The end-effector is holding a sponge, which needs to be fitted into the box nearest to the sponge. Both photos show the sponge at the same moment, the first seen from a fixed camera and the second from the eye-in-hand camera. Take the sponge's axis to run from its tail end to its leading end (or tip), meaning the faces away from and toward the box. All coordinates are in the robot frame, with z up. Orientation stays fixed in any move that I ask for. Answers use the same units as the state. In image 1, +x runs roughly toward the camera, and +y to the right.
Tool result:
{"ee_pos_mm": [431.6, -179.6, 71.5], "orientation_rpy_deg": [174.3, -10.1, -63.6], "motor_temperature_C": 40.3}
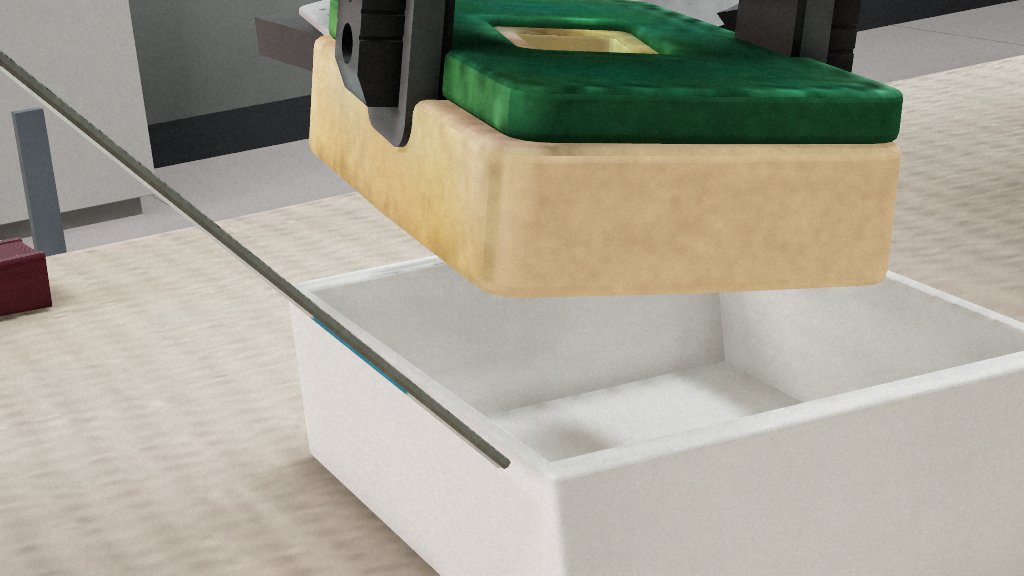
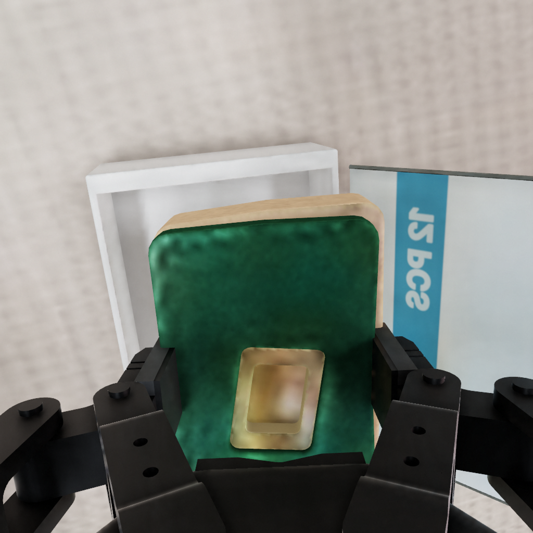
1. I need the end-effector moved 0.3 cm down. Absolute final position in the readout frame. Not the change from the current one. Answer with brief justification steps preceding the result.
Now at [431.6, -179.6, 71.5]
Move by [0.0, 0.0, -3.0]
x: 431.6 + 0.0 = 431.6
y: -179.6 + 0.0 = -179.6
z: 71.5 - 3.0 = 68.5
Answer: [431.6, -179.6, 68.5]
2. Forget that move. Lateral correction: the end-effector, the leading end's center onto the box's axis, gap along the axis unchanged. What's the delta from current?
[-5.5, 9.2, 0.0]
